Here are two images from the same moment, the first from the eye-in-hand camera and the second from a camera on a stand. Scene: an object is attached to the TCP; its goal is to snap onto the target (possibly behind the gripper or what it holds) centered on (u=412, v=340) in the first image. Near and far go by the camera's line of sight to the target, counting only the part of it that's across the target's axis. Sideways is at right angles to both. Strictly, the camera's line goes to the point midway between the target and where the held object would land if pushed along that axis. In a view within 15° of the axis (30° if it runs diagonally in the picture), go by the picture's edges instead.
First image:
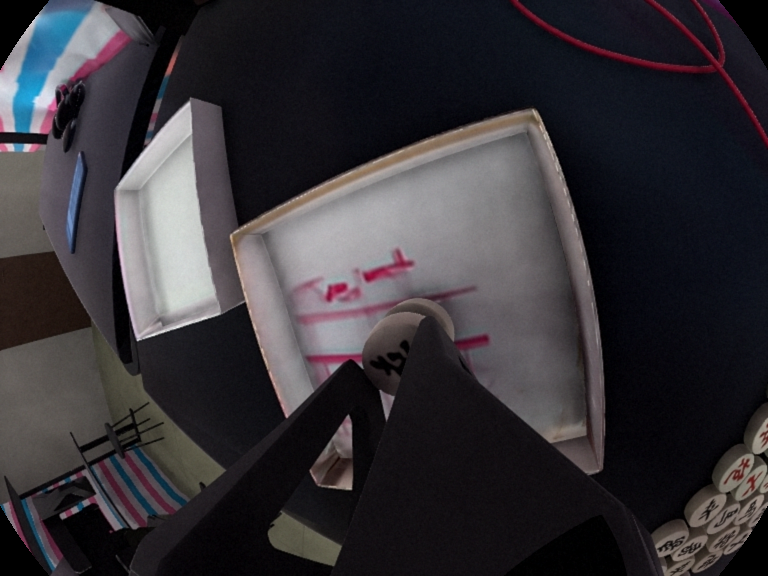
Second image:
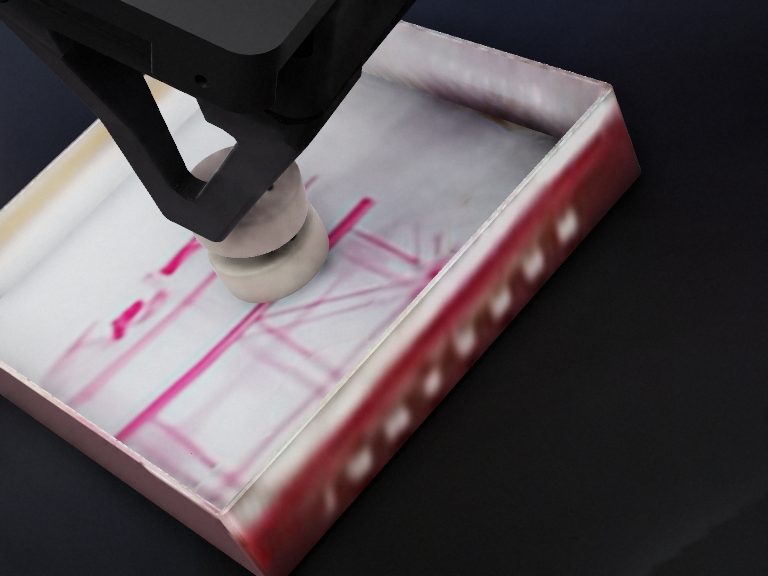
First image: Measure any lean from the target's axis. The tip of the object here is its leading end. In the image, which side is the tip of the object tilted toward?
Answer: Left

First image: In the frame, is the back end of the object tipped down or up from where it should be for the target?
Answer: down

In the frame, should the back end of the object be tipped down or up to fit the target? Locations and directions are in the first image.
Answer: up

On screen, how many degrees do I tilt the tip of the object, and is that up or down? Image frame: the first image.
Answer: 7°, down

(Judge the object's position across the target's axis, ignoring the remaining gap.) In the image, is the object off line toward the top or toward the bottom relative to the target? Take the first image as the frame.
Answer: Toward the bottom

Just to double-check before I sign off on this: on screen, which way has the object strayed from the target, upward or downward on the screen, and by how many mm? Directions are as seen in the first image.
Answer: Downward, 1 mm
